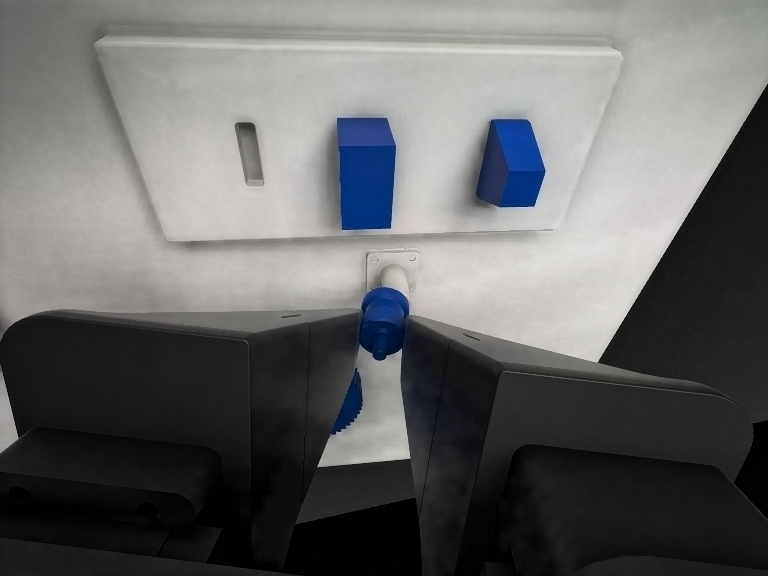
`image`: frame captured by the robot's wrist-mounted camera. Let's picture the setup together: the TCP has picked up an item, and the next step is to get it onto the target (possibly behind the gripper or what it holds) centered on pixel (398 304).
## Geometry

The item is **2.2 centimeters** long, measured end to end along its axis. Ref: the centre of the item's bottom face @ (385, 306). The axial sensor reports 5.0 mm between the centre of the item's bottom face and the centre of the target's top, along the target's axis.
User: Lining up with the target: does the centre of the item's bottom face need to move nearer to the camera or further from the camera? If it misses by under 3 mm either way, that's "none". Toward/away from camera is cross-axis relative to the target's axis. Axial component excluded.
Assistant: Further

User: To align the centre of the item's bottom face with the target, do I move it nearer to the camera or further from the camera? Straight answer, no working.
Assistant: Further

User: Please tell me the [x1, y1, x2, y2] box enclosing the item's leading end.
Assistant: [361, 286, 409, 324]

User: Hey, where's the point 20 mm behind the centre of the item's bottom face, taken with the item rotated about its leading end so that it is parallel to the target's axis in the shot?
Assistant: (394, 359)

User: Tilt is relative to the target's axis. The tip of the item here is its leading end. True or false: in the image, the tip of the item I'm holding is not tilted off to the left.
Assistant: True

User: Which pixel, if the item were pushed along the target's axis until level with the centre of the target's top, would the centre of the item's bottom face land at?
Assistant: (383, 294)

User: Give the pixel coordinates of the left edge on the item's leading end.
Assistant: (362, 308)

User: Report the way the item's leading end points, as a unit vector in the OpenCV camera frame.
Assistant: [0.08, -0.56, 0.83]

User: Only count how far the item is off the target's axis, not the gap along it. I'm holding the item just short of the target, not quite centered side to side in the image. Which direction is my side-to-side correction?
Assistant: Rightward.

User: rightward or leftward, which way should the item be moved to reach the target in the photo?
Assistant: rightward

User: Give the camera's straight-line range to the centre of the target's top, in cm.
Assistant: 13.2 cm

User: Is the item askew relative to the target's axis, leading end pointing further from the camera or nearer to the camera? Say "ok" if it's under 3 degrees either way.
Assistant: Further

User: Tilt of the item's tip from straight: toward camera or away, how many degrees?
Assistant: Away, 10°
